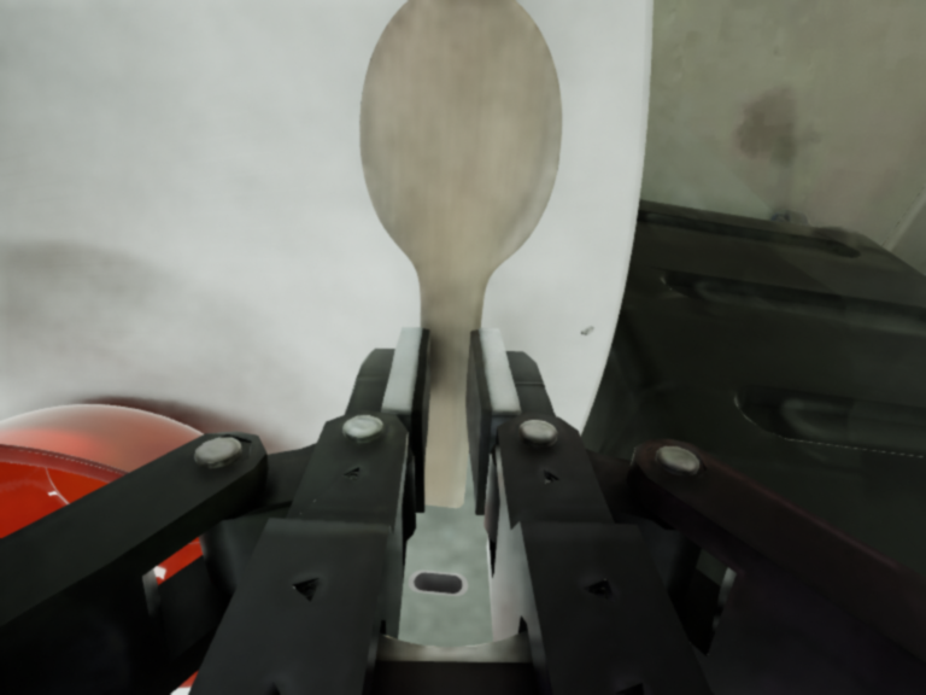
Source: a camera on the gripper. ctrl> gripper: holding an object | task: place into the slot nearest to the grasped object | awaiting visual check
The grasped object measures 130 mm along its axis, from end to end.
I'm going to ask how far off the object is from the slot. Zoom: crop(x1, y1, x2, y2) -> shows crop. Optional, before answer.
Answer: crop(280, 280, 620, 620)
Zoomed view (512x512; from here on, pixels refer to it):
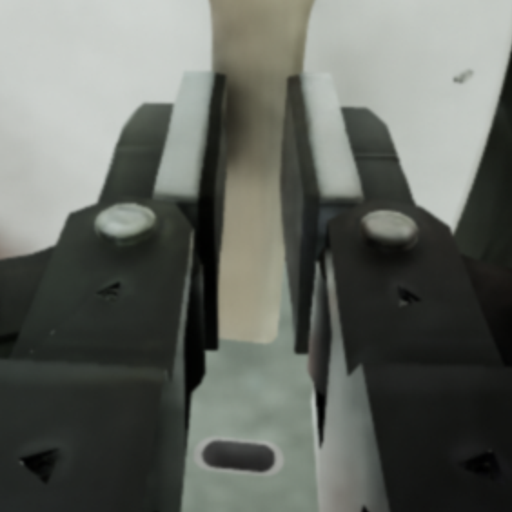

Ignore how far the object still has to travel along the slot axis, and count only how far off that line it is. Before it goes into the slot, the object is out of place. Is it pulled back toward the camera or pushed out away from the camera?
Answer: Pushed out

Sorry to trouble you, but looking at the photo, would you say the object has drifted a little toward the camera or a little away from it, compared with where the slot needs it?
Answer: away

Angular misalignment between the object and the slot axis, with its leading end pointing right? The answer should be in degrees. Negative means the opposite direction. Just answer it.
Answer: -1.0

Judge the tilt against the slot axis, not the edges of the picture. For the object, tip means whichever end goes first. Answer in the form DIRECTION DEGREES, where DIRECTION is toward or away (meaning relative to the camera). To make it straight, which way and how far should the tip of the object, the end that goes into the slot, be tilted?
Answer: toward 6.5

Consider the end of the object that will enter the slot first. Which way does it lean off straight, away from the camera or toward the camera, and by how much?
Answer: Away from the camera, 6.5°

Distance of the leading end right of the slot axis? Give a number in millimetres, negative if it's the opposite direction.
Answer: 0

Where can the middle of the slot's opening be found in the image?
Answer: (238, 455)

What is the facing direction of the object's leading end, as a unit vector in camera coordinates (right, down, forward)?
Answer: [-0.06, 0.75, 0.66]

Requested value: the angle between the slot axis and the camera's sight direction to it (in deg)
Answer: 30.2

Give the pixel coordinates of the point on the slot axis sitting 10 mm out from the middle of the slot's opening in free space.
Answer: (239, 427)

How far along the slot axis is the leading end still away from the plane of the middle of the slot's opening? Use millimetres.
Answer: 21 mm

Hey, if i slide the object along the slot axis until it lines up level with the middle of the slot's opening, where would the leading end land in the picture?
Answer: (241, 396)

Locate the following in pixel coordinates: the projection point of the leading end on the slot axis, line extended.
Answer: (239, 392)

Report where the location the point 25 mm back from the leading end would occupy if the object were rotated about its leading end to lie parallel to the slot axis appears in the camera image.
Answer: (243, 245)
